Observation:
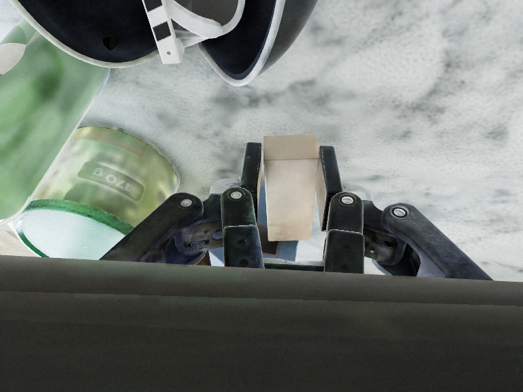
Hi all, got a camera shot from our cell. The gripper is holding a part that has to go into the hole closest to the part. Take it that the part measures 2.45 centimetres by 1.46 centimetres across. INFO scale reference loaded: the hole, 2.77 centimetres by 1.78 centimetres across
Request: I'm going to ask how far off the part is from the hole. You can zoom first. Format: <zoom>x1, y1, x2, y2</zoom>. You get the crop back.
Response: <zoom>220, 100, 390, 270</zoom>
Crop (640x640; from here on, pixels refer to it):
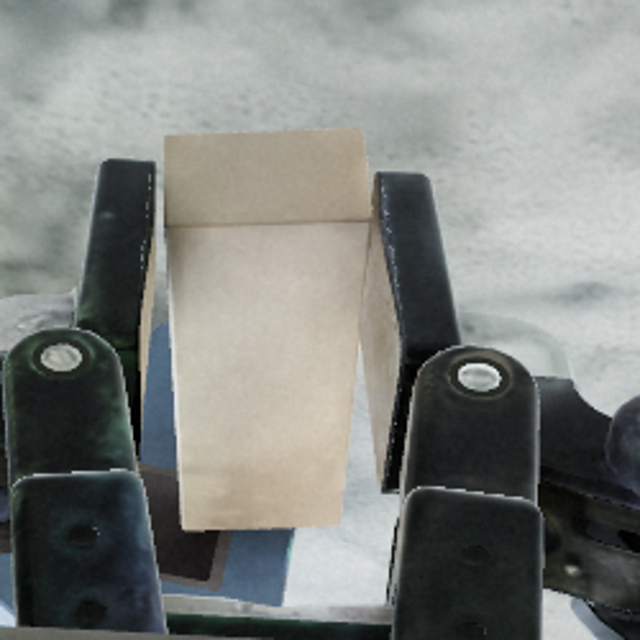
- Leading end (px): [258, 489]
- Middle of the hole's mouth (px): [135, 517]
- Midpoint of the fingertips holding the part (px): [259, 226]
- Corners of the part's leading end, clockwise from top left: [179, 451], [334, 446], [340, 527], [181, 532]
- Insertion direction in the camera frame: [-0.01, 0.57, 0.82]
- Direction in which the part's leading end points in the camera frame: [0.04, 0.56, 0.83]
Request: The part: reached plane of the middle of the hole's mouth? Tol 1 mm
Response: No
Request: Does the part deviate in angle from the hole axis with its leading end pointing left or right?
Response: Right
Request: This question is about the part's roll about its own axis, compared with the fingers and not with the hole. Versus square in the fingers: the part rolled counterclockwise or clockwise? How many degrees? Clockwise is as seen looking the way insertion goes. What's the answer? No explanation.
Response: Counterclockwise, 3 deg
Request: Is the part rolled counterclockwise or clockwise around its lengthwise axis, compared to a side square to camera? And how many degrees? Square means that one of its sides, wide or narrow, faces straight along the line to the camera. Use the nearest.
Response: Counterclockwise, 4 deg
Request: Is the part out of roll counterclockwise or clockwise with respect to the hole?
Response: Counterclockwise
